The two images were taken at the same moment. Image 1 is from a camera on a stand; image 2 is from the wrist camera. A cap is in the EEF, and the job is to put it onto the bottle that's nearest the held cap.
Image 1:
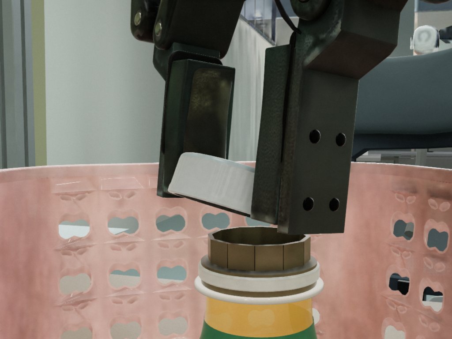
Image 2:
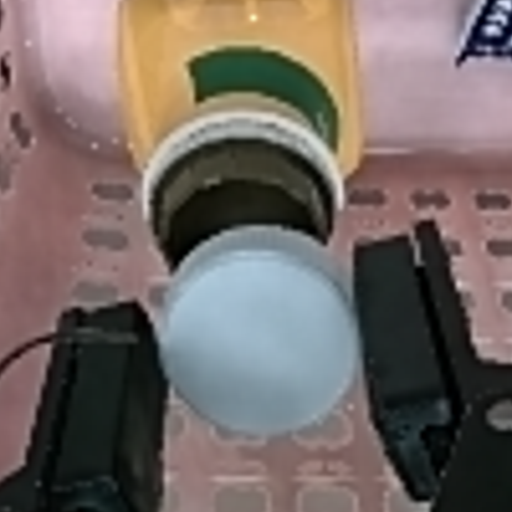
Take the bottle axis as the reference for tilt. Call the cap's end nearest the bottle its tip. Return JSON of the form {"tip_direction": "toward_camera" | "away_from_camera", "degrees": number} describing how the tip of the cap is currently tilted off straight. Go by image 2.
{"tip_direction": "away_from_camera", "degrees": 19}
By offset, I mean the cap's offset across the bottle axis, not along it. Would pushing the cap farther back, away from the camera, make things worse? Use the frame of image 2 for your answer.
Yes
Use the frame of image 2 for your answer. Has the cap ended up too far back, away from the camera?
Yes
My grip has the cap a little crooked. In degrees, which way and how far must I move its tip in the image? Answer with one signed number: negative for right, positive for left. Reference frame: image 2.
4°
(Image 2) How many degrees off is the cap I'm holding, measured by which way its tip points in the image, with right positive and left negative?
4°
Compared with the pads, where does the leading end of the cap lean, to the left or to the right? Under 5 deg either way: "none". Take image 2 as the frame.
none
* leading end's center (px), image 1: [227, 209]
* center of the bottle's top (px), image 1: [258, 234]
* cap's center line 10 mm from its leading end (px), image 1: [236, 178]
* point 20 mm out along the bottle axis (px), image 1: [258, 173]
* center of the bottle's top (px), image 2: [242, 242]
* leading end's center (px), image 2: [263, 319]
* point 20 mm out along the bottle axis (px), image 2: [242, 311]
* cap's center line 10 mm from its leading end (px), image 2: [259, 341]
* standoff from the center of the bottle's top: 9.4 mm
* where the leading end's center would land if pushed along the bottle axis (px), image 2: [262, 287]
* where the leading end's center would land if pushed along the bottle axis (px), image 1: [227, 239]
